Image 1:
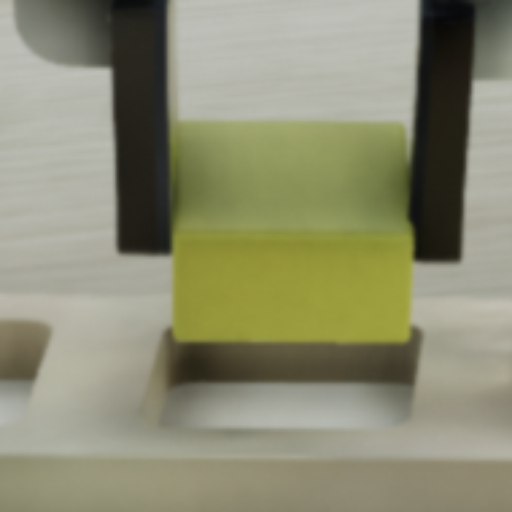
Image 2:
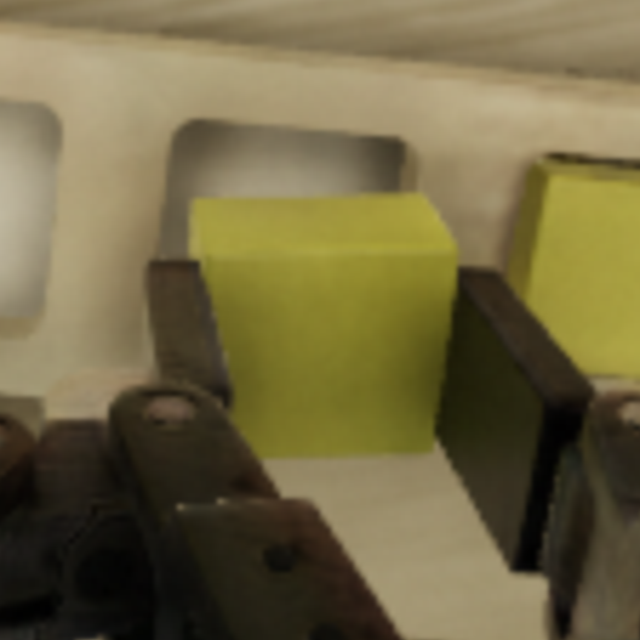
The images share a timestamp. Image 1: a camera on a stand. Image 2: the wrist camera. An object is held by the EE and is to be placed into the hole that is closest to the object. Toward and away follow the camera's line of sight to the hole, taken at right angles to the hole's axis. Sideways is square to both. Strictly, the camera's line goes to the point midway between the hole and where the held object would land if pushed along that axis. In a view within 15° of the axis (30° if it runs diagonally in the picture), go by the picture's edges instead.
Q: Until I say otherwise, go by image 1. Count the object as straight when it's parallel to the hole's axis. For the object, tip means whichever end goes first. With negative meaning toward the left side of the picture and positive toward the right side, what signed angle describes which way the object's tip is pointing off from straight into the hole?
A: -3°
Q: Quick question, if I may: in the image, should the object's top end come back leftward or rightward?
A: It should come back 3° leftward.
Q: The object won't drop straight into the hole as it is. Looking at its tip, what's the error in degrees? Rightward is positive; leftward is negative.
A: -3°
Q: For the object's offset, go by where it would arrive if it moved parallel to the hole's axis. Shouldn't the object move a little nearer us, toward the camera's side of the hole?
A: No
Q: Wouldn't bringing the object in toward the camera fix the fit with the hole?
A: No
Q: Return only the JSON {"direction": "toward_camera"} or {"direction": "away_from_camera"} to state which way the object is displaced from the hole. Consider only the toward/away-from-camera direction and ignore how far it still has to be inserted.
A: {"direction": "toward_camera"}
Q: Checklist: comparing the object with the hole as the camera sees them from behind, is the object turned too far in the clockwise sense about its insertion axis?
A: No
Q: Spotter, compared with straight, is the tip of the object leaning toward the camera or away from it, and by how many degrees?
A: Away from the camera, 9°
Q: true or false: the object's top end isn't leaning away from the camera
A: true
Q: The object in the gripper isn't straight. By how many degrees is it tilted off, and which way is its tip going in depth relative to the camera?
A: 9°, tip away from the camera
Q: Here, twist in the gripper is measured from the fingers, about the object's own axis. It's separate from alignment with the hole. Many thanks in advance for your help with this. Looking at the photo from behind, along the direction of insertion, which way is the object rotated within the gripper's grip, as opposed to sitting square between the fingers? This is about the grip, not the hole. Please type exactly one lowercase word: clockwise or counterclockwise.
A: counterclockwise
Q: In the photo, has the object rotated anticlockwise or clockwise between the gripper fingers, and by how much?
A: It has rotated 2° anticlockwise between the fingers.
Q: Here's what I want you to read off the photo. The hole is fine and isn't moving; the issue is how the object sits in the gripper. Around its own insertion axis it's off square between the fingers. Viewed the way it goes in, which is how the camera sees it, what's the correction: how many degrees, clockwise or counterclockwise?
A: 2 degrees clockwise
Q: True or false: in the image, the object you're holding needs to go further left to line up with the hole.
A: True
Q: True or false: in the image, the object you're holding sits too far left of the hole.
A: False
